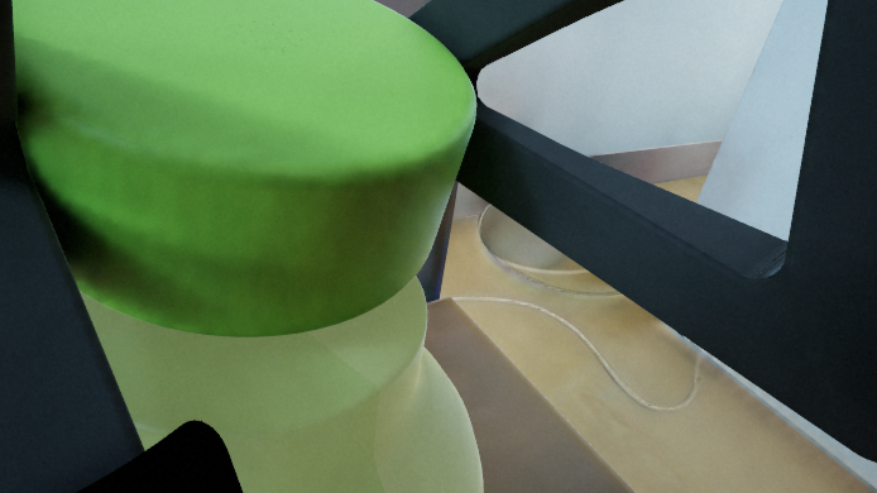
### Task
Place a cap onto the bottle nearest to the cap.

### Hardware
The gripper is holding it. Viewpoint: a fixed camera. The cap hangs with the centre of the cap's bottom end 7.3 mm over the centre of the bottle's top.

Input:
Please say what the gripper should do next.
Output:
Swing the cap's rear end 5 degrees left and 10 degrees to the far side, pivoting on its leading end. Shift the cap 12.3 mm to the near side. Then guide it straight on.
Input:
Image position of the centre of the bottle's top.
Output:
(260, 296)
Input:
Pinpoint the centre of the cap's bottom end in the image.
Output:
(257, 194)
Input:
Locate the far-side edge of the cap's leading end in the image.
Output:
(255, 101)
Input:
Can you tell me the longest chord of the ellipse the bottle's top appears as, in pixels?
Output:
383
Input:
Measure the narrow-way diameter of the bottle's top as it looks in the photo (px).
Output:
224
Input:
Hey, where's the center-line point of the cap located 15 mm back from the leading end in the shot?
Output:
(264, 94)
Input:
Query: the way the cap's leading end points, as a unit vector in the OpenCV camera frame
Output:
[-0.31, 0.73, 0.61]
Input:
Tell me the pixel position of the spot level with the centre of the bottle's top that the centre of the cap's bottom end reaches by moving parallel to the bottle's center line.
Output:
(258, 241)
